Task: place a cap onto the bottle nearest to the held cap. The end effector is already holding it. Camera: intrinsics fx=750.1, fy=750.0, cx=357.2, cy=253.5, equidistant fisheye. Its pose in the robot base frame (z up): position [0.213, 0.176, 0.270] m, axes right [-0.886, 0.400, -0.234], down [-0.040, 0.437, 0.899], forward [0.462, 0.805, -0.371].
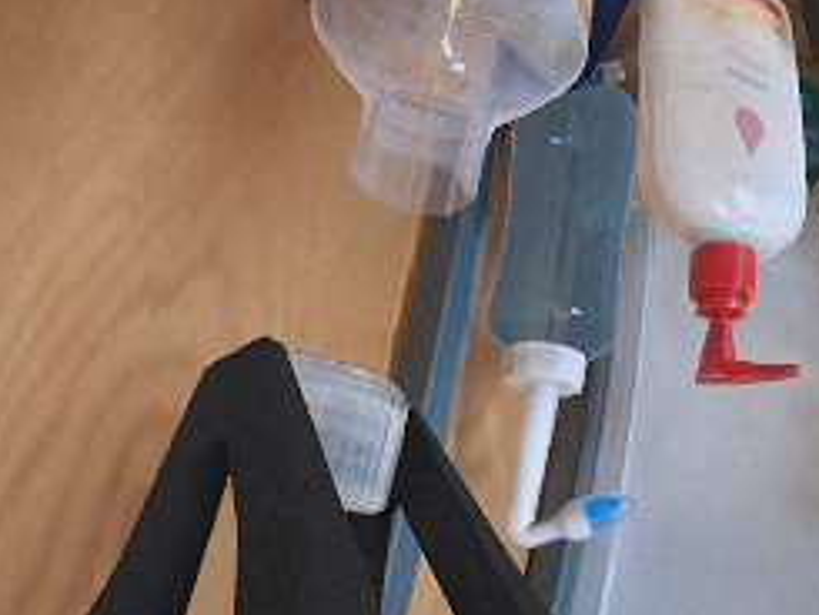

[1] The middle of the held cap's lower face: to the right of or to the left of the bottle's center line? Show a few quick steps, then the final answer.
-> Leading end at (320, 375), bottle at (411, 185)
Gap along the axis ≈ 39.8 mm
Pushed straight on, it lands at (377, 160)
Its miss has a component of 39.3 px left
Scale that way ≈ 5.55 px/mm
Offset = 39.3 / 5.55 = 7.1 mm
Answer: left
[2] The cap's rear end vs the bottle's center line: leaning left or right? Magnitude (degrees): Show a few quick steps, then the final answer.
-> Leading end at (320, 375)
10 mm back along its center line: (305, 436)
If it were straight, that would be at (304, 436)
The difference has a component of 1.2 px right
At about 6.48 px/mm, that's 1.2 / 6.48 = 0.2 mm
Its rear end leans asin(0.2 / 10) = 1° that way, so its leading end points left
Answer: right, 1°
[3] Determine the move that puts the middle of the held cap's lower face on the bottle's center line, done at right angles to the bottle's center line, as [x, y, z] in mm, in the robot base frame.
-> [-3.3, 8.9, 0.0]
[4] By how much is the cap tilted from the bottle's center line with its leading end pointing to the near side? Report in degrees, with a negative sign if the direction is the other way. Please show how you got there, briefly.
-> If it were straight, the cap would be seen about 78° from end-on
It's seen about 77° from end-on
Its rear end leans 78 - 77 = 1° to the near side, so its leading end points to the far side
Answer: -1
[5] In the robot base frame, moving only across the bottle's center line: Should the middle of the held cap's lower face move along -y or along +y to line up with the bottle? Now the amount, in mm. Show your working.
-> Move right ≈ 7.1 mm, along [-0.88, 0.48, 0.00]
Move to the far side ≈ 6.2 mm, along [0.48, 0.88, 0.00]
y: 7.1 × 0.48 + 6.2 × 0.88 = 8.9 mm
Answer: +y, 8.9 mm
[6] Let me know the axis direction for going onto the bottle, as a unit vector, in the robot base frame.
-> [0.00, 0.00, -1.00]
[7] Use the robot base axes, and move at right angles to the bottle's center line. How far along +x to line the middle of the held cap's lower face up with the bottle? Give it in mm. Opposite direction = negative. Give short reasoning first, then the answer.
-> Move right ≈ 7.1 mm, along [-0.88, 0.48, 0.00]
Move to the far side ≈ 6.2 mm, along [0.48, 0.88, 0.00]
x: 7.1 × -0.88 + 6.2 × 0.48 = -3.3 mm
Answer: -3.3
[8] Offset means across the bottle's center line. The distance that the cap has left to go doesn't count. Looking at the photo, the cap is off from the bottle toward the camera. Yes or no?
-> Yes
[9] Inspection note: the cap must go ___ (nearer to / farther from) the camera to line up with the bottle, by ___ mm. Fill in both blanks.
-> Farther from, 6.2 mm
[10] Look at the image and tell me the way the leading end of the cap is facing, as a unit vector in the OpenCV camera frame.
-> [0.22, -0.90, 0.38]
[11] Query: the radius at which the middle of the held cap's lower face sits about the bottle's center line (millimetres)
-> 9.5 mm
